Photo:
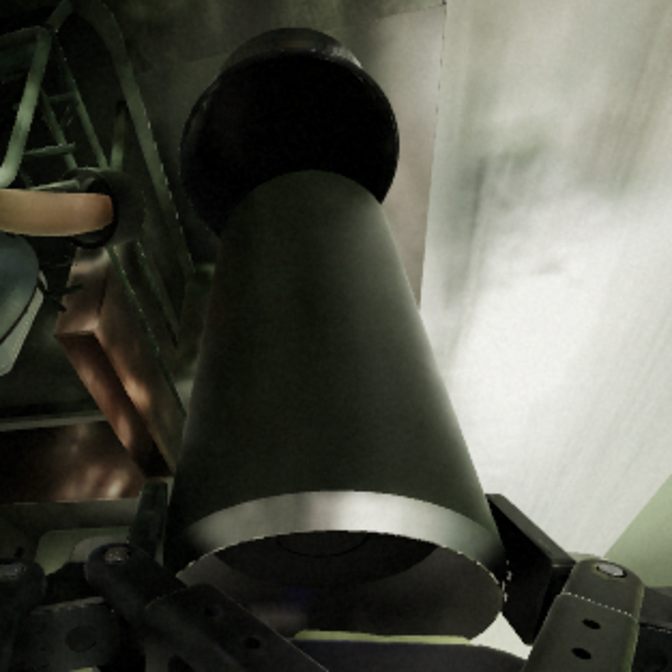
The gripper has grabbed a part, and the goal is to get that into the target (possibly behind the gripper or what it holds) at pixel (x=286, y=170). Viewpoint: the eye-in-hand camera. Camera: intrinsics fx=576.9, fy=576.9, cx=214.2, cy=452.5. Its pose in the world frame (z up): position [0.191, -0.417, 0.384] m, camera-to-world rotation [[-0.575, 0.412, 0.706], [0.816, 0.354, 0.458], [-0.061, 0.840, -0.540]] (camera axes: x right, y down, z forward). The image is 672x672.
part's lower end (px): (303, 255)
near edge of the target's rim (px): (282, 55)
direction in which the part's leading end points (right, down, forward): [0.06, -0.77, 0.64]
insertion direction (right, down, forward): [0.06, -0.84, 0.54]
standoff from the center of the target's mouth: 18.0 mm
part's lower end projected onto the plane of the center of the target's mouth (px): (302, 228)
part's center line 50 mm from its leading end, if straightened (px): (306, 343)
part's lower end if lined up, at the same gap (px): (286, 197)
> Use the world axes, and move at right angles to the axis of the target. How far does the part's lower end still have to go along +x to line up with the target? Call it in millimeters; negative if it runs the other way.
-16.0
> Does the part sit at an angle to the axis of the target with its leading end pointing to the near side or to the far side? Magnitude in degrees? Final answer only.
far side, 7°
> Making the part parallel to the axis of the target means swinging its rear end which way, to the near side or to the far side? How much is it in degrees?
far side, 7°
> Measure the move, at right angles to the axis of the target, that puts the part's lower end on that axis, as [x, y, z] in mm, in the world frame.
[-16.0, -23.1, 0.0]
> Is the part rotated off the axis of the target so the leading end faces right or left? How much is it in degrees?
left, 1°
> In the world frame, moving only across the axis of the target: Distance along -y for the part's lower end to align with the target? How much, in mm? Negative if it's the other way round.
+23.1
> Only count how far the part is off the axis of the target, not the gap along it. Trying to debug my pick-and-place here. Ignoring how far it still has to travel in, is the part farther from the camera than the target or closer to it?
Farther
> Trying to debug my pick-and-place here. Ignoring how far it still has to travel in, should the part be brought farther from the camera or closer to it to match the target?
Closer
